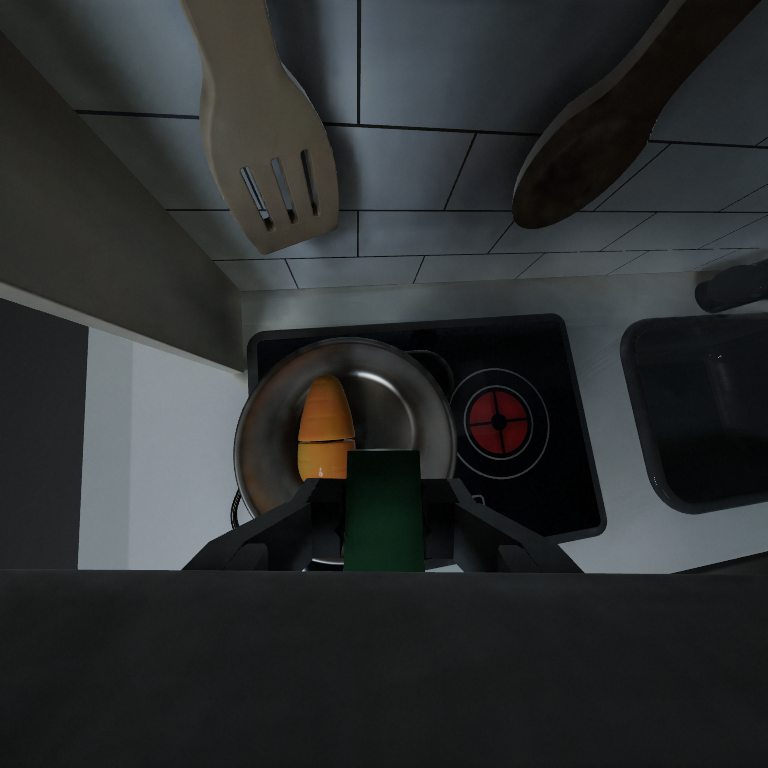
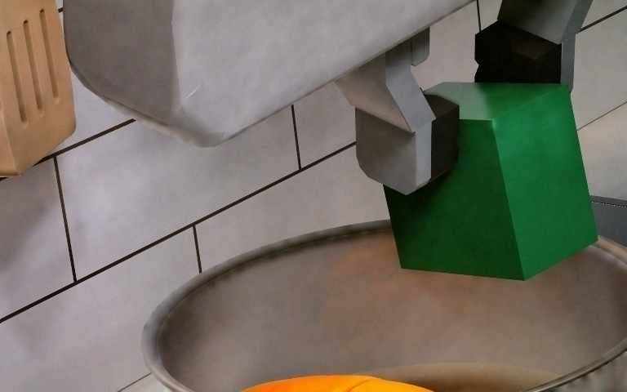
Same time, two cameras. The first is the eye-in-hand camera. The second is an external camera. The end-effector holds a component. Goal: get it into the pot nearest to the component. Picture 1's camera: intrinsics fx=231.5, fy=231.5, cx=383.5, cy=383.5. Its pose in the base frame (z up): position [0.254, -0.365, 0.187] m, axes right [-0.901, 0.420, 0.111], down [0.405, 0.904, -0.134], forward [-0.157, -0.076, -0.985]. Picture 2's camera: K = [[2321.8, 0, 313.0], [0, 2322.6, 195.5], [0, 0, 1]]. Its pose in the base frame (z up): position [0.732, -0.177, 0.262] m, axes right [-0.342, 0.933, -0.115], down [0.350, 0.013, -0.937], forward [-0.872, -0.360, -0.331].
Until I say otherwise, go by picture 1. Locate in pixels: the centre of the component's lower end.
(377, 490)
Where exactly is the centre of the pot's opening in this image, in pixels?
(351, 443)
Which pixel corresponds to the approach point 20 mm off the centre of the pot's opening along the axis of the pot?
(350, 448)
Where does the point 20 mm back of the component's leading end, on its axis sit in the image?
(380, 499)
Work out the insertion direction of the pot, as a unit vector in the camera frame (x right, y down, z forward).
[-0.11, 0.13, 0.98]
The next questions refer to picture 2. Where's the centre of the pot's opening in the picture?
(398, 307)
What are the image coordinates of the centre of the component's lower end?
(498, 254)
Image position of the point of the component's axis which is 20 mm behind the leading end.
(481, 172)
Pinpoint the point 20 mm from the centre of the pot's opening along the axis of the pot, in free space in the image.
(389, 227)
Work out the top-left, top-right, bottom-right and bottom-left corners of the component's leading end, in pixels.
(400, 268), (474, 230), (598, 240), (525, 281)
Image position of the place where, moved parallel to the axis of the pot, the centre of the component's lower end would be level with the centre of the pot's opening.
(503, 304)
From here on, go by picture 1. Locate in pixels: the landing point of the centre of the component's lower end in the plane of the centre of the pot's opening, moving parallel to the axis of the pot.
(375, 482)
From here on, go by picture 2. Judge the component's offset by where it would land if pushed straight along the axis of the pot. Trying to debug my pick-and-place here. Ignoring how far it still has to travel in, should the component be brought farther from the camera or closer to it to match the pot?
Farther
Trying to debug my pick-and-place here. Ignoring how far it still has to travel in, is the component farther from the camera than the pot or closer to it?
Closer
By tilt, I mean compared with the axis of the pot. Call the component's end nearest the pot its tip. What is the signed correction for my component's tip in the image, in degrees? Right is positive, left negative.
-5.9°
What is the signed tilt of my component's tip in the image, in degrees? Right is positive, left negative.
5.9°
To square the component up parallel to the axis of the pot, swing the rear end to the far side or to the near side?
Near side
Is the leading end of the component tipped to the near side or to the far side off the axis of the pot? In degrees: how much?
3.9 degrees to the near side
